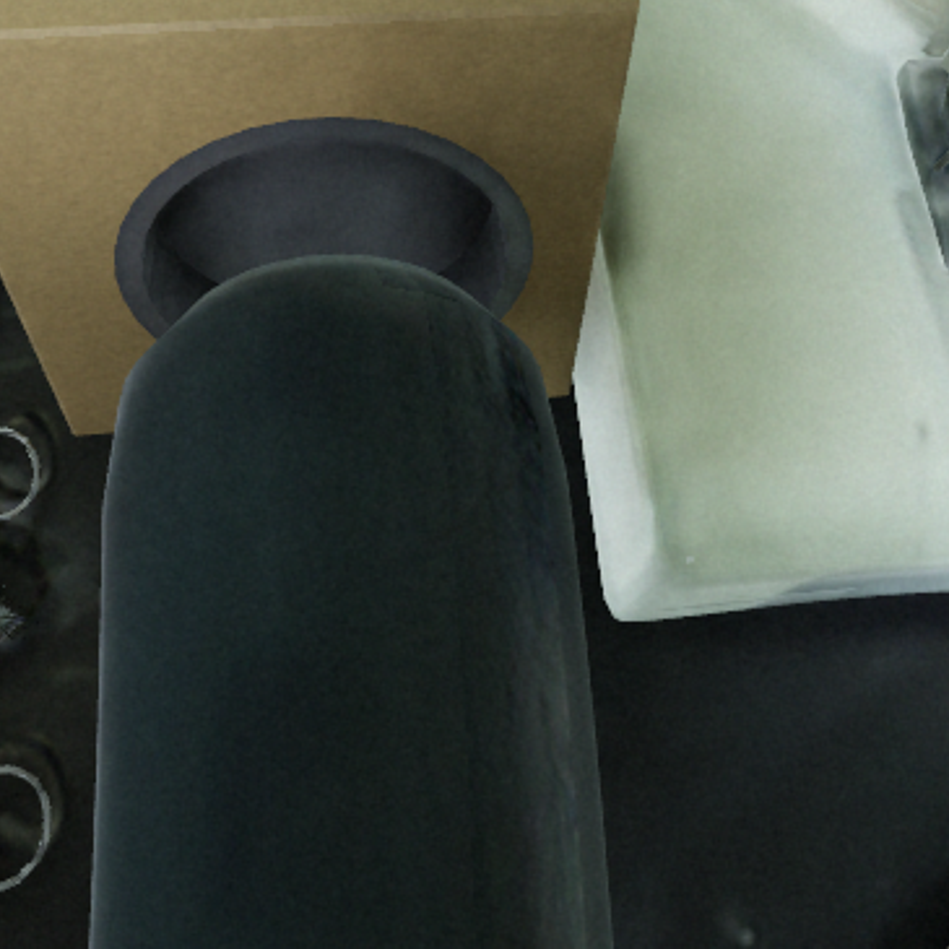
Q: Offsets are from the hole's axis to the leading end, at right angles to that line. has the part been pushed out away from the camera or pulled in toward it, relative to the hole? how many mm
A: pulled in toward the camera, 6.3 mm
